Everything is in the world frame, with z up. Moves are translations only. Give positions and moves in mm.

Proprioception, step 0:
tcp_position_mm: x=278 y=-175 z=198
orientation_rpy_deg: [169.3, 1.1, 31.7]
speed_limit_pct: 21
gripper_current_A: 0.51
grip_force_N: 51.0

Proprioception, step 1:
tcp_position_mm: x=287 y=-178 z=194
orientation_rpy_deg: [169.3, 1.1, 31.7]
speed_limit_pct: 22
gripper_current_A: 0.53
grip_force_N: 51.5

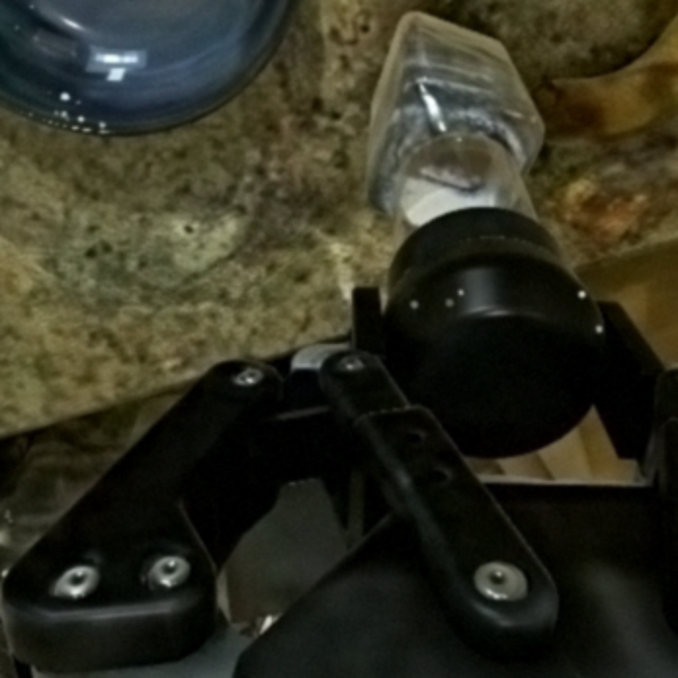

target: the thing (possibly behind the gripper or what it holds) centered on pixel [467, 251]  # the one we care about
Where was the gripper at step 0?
x=278 y=-175 z=198
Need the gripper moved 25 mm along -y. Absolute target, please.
x=287 y=-203 z=194
